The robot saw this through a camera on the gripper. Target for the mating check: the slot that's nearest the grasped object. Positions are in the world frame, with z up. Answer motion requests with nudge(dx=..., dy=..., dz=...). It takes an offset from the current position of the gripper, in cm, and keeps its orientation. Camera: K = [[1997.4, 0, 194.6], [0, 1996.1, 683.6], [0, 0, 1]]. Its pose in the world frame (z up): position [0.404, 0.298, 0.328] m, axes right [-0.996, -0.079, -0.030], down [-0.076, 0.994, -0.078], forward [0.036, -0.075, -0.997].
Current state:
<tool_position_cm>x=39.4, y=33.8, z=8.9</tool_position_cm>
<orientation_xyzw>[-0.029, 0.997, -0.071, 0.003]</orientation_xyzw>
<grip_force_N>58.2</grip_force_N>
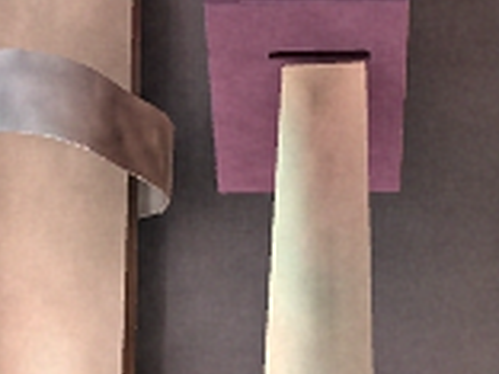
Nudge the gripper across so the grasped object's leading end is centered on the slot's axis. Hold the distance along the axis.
nudge(dx=0.1, dy=-0.1, dz=0.1)
